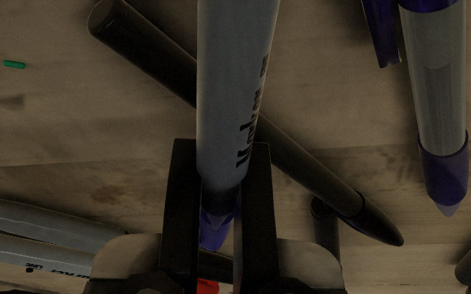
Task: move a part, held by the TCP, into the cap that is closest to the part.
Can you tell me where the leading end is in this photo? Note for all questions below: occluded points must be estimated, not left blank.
[215, 228]
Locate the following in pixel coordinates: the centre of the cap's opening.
[217, 207]
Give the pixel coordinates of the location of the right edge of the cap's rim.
[232, 207]
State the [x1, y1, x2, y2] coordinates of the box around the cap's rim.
[202, 193, 232, 222]
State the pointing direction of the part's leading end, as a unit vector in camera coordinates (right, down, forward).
[-0.07, 0.50, 0.86]
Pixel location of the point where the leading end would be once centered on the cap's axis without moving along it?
[219, 196]
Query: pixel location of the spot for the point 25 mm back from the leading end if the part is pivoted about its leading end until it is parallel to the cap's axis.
[220, 203]
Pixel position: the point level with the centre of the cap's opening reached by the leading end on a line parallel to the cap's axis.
[214, 237]
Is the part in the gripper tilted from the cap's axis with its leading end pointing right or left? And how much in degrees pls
0°
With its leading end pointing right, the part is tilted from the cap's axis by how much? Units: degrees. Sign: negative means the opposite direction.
0
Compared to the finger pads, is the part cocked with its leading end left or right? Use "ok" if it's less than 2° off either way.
ok
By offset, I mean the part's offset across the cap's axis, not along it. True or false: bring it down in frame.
False
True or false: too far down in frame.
True
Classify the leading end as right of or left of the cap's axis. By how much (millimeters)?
1.0 mm left
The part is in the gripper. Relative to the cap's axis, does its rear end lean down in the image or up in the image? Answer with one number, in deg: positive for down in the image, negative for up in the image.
-7
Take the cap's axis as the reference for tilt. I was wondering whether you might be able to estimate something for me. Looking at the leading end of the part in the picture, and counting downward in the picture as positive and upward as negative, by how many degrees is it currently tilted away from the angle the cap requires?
+7°
